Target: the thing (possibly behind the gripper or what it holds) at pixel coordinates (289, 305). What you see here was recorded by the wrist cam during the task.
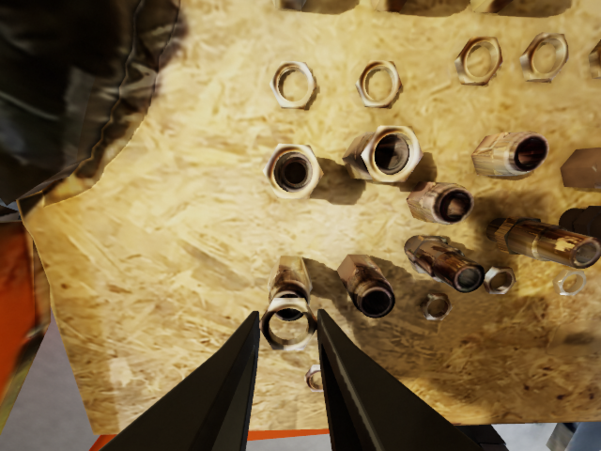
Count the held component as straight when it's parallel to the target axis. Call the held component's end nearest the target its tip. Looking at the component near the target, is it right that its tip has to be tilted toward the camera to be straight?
Yes
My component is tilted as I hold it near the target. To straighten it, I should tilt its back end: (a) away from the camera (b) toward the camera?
a
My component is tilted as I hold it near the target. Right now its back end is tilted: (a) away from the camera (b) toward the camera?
b
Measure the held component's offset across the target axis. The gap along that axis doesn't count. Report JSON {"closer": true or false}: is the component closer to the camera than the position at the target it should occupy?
{"closer": true}
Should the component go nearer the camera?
No
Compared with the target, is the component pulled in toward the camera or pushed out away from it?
Pulled in
